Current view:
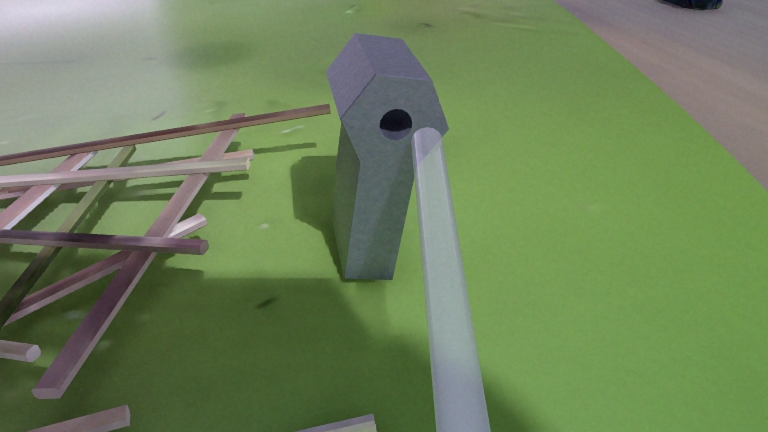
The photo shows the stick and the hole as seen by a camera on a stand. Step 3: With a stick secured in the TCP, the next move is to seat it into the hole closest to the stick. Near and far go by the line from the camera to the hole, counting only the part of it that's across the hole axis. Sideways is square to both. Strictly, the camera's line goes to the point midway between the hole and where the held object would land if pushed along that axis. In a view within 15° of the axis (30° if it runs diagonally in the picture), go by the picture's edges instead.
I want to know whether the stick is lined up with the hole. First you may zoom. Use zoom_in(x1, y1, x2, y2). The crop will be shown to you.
zoom_in(380, 90, 520, 230)
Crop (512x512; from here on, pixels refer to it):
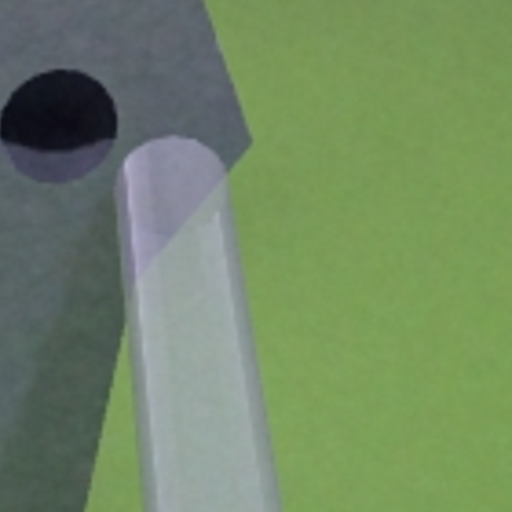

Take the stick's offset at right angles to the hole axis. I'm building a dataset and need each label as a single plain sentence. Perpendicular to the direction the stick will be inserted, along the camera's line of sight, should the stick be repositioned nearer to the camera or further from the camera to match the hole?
It should be repositioned nearer to the camera.

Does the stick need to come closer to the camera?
Yes.

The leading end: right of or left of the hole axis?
Right

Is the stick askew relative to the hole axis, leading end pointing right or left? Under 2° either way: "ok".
Right

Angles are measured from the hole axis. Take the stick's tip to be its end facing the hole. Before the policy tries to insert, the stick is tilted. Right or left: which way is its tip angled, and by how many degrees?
Right, 11 degrees

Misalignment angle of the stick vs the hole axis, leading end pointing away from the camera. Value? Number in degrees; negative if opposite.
-1

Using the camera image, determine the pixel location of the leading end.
(171, 187)

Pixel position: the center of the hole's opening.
(58, 127)

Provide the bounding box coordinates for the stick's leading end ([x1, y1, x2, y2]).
[114, 136, 228, 236]

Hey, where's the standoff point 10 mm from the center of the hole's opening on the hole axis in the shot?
(87, 187)

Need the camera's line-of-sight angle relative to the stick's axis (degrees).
29°

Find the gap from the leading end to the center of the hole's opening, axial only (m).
0.004 m

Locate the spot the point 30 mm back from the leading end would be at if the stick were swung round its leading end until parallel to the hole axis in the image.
(293, 403)

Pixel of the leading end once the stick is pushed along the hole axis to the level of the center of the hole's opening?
(157, 162)
